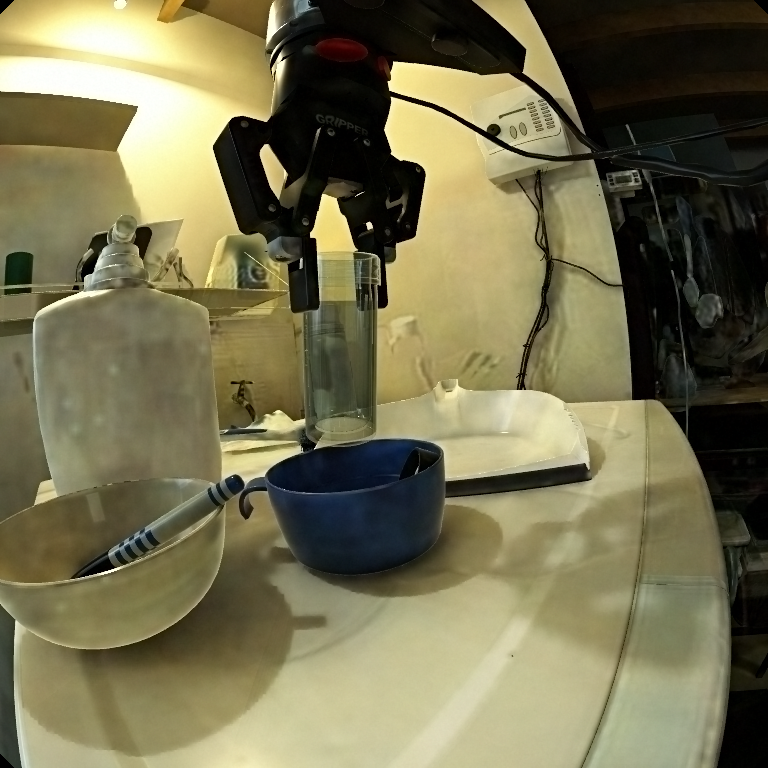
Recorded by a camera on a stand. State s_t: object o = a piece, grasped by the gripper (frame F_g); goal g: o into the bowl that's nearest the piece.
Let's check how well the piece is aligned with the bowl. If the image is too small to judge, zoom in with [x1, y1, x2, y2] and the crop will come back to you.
[200, 250, 550, 600]
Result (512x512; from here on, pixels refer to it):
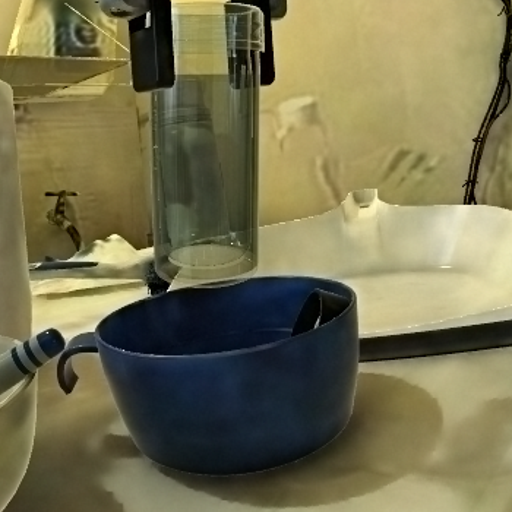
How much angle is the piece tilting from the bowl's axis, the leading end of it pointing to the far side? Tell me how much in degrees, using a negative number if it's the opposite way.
10
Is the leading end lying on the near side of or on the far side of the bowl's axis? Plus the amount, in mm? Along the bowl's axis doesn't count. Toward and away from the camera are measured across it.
Unclear from this view: somewhere between 2.0 mm to the near side and 8.0 mm to the far side. A closer look or another angle would help.
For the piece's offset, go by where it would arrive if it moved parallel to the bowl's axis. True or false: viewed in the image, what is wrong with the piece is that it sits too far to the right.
False
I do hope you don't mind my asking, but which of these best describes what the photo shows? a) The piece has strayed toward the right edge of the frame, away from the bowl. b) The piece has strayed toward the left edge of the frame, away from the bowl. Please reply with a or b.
b
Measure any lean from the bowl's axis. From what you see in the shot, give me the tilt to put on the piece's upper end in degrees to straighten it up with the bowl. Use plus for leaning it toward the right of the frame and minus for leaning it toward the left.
-7°
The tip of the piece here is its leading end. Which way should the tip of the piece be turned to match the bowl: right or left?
Right
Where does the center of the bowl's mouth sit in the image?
(224, 308)
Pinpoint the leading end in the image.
(206, 269)
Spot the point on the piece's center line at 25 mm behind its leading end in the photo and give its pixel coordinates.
(205, 210)
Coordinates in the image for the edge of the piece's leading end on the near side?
(208, 289)
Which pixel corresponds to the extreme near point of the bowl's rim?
(232, 350)
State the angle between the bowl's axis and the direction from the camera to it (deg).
75
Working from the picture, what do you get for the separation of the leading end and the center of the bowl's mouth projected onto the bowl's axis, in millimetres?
15.9
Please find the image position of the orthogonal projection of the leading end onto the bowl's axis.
(218, 270)
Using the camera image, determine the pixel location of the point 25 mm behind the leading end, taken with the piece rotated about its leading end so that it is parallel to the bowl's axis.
(198, 209)
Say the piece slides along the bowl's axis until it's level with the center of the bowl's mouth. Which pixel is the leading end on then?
(212, 306)
